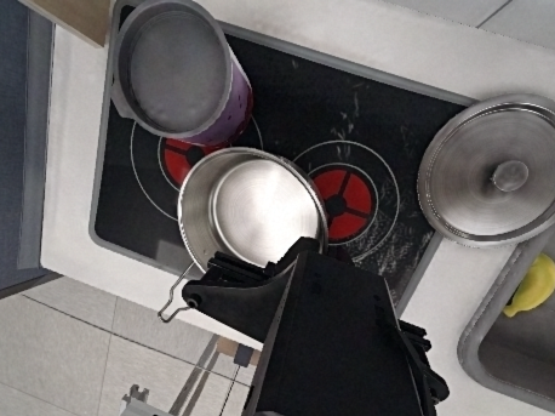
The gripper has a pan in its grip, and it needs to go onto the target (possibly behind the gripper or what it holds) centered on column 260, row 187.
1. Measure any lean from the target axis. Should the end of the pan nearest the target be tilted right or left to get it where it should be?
left
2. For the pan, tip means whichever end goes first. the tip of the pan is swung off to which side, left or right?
right
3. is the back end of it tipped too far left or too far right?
left
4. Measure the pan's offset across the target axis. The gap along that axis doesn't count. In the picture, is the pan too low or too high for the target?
It's too low in the picture.
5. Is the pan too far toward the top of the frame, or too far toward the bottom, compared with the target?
Too far toward the bottom
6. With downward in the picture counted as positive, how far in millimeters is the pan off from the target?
+20 mm
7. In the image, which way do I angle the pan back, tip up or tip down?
Tip down
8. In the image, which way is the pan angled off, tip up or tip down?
Tip up
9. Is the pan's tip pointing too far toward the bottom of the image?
No
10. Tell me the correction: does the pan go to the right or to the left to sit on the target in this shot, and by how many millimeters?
To the left, 5 millimeters
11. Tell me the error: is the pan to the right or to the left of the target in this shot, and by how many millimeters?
To the right, 5 millimeters
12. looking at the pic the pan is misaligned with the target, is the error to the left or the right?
to the right
